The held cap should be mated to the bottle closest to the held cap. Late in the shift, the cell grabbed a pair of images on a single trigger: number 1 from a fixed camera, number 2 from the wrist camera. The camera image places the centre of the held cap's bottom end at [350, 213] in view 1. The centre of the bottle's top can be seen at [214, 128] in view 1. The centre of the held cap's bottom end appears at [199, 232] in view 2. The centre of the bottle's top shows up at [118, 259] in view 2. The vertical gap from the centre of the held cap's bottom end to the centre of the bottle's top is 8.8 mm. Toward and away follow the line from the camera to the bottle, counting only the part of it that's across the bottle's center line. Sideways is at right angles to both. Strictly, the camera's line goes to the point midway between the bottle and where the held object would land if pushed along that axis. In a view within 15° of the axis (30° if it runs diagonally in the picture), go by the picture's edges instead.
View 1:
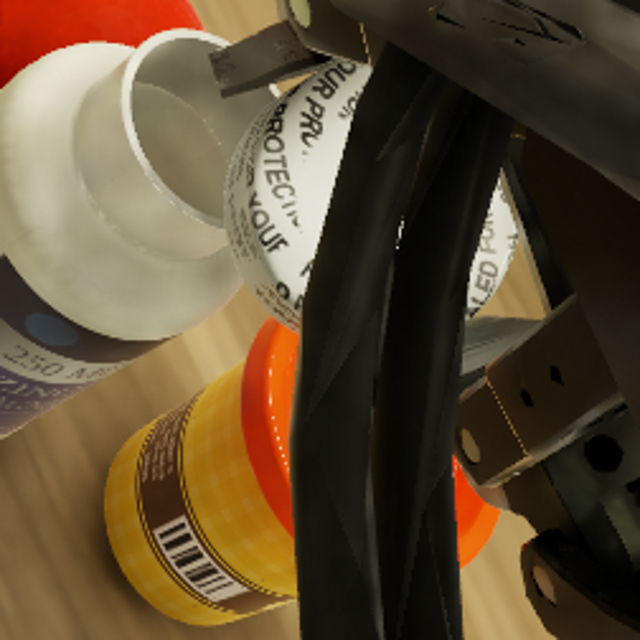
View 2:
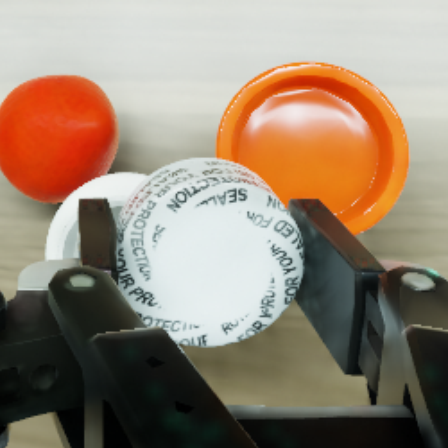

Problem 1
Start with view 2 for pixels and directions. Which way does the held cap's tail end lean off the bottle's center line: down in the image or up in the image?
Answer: Down

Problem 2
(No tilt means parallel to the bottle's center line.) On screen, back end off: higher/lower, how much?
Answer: Lower, 25.9°

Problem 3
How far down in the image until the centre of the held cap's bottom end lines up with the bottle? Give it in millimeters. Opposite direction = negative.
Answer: 6.9

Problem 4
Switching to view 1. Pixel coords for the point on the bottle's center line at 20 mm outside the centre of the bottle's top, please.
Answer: [301, 69]

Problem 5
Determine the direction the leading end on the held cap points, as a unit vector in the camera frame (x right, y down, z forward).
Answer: [-0.42, 0.10, 0.90]

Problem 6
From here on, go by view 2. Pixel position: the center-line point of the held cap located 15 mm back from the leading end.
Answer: [211, 264]

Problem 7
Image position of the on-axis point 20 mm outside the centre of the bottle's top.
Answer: [109, 264]

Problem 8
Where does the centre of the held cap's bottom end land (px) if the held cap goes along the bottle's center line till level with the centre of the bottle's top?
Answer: [199, 231]

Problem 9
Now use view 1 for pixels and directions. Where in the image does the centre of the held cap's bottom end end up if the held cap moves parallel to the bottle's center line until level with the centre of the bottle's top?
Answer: [311, 235]

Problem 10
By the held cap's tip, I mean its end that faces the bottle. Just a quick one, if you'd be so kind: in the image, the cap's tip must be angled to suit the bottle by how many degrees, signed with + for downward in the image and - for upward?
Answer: +5.9°

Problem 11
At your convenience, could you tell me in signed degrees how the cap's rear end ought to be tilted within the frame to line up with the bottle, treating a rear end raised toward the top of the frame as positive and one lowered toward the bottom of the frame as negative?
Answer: +5.9°
